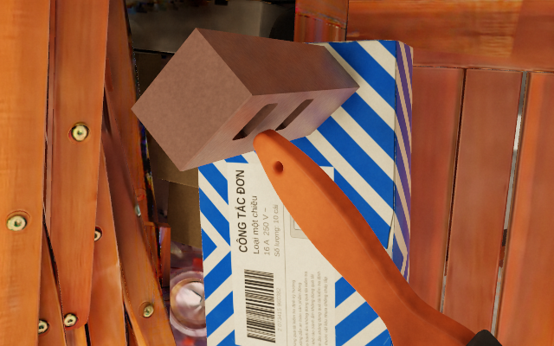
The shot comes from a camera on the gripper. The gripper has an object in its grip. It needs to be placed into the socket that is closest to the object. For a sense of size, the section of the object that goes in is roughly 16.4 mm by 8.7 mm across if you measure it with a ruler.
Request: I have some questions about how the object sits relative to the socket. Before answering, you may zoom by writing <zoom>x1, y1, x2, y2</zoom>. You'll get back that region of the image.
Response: <zoom>160, 50, 380, 270</zoom>
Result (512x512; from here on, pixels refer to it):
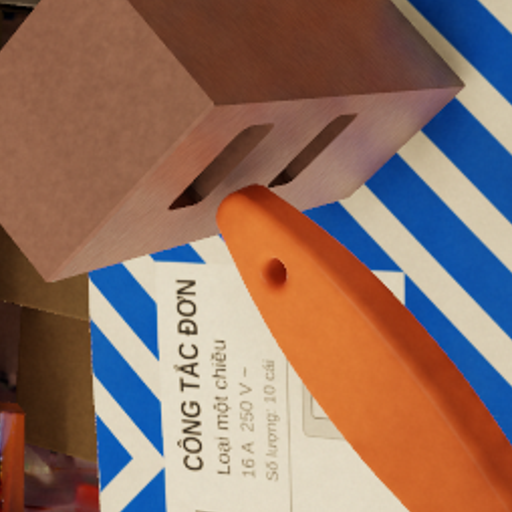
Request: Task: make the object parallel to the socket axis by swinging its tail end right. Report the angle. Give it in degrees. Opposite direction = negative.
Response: 1
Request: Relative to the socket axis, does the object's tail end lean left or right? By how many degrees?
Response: 1° left
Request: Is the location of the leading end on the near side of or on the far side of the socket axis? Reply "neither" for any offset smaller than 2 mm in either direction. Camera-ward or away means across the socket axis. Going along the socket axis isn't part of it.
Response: far side
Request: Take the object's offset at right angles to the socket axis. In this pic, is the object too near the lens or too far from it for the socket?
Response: Too far
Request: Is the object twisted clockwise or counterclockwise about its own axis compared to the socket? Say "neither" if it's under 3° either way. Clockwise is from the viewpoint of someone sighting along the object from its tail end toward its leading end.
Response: counterclockwise
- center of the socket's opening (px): [221, 167]
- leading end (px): [232, 195]
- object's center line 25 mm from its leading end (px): [324, 309]
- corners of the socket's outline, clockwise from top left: [245, 126], [279, 122], [200, 203], [163, 212]
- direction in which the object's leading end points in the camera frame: [-0.62, -0.77, 0.16]
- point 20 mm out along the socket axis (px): [299, 261]
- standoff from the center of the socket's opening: 2.4 mm
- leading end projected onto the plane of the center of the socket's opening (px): [223, 184]
